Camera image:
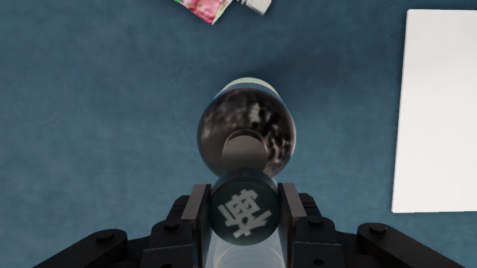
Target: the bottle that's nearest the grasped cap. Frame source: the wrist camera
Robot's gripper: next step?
Shift the grasped cap 1.5 mm to the left and 9.3 mm toward the viewer. Then push it straight on.
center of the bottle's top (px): [244, 158]
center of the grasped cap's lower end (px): [244, 199]
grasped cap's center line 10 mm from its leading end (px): [244, 208]
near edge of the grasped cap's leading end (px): [247, 166]
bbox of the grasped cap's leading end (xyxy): [210, 166, 278, 230]
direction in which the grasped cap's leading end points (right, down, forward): [-0.05, -0.23, 0.97]
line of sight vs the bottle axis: 16°
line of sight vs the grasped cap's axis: 22°
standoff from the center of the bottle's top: 33.2 mm
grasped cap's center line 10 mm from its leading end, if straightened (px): [244, 208]
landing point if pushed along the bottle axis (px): [246, 175]
